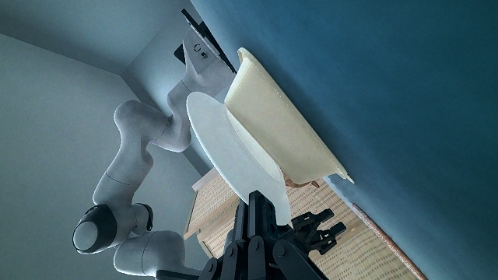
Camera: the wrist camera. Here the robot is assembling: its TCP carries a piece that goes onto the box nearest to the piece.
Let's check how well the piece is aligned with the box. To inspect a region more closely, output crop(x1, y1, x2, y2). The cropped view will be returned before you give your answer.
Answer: crop(180, 80, 340, 240)
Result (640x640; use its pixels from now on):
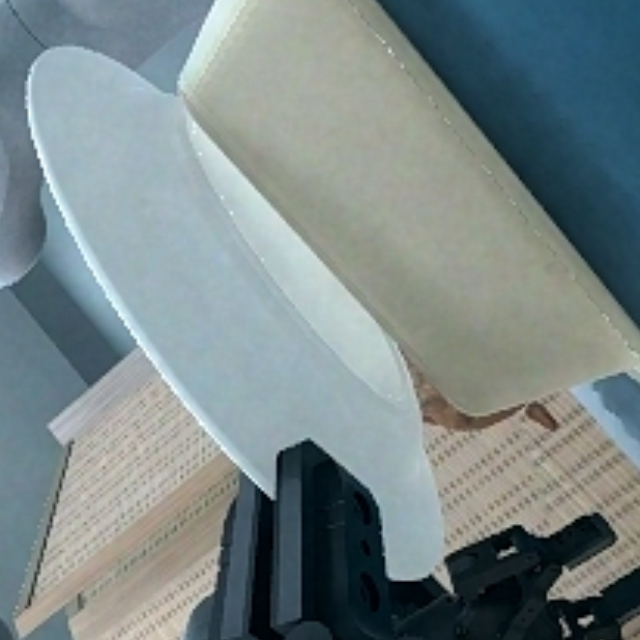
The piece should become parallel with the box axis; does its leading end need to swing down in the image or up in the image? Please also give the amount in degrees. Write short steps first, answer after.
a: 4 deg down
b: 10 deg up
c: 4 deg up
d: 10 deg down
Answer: Leading end at (306,251)
20 mm back along its center line: (262,283)
If it were straight, that would be at (264,287)
The difference has a component of 3.7 px up in the image
At about 2.8 px/mm, that's 3.7 / 2.8 = 1.3 mm
Its tail end leans asin(1.3 / 20) = 4° that way, so its leading end points down in the image
So: c
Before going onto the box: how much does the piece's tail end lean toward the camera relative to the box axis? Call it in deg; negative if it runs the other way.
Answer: -3
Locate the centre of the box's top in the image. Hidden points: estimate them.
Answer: (321,242)
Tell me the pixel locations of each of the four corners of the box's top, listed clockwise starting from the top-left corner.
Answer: (170,97), (203,93), (417,333), (472,430)
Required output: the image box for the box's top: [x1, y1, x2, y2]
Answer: [170, 93, 472, 430]
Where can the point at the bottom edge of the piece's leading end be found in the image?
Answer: (418,399)
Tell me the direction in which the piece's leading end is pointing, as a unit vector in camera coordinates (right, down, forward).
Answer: [0.78, -0.59, -0.21]
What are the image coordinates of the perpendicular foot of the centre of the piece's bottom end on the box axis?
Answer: (308,253)
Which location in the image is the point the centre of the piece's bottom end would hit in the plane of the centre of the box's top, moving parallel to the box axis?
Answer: (320,239)
